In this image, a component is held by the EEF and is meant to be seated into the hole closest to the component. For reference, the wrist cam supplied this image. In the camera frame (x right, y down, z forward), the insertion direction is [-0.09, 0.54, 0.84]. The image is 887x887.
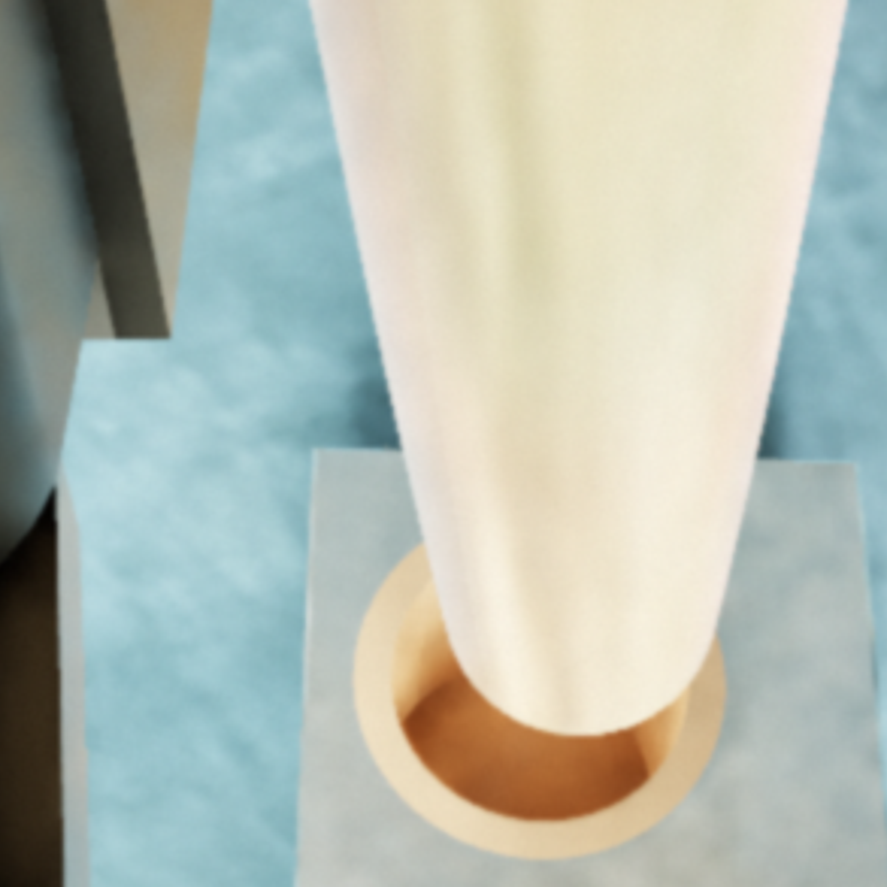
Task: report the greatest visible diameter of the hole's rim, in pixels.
299
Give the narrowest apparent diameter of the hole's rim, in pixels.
279
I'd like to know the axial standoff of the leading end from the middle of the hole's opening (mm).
15.5
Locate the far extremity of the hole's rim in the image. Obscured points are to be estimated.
[570, 543]
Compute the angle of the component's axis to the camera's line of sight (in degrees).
15
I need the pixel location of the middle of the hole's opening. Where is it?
[540, 676]
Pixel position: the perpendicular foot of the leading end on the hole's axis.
[555, 606]
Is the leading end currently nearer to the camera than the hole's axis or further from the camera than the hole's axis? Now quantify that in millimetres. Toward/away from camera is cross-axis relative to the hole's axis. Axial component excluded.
1.0 mm further
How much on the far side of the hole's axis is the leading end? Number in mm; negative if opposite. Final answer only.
1.0
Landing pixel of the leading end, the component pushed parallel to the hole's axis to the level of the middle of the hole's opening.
[564, 671]
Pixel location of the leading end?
[580, 601]
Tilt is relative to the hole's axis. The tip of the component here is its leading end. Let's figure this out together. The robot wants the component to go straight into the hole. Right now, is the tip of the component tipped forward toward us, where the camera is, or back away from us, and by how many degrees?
Back away from us, 9 degrees.
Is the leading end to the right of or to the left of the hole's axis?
Right
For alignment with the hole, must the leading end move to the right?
No
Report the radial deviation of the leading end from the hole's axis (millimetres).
2.2
